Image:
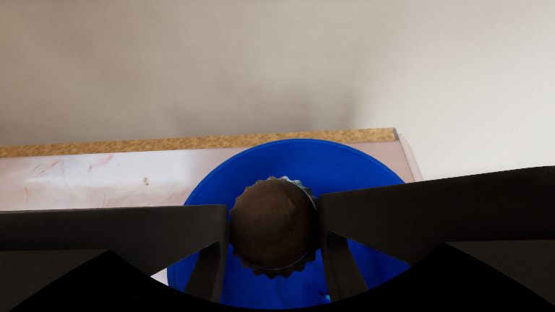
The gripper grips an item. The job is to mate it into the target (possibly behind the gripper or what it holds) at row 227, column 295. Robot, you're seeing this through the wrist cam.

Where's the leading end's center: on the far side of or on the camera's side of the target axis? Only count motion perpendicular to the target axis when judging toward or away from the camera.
Camera's side
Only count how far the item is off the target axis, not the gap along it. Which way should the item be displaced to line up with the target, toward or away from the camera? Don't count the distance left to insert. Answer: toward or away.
away
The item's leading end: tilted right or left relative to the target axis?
Right
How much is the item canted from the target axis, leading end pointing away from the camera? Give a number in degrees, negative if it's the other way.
18
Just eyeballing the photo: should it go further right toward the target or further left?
It should go further right.
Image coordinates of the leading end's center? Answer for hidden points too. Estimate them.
x=275, y=223
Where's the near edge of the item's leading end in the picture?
x=284, y=278
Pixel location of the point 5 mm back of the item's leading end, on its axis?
x=271, y=220
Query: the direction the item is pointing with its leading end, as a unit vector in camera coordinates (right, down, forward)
[0.20, 0.40, 0.90]
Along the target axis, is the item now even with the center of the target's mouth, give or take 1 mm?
No
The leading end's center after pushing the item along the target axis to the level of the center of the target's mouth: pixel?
x=278, y=240
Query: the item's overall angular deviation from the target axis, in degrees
20
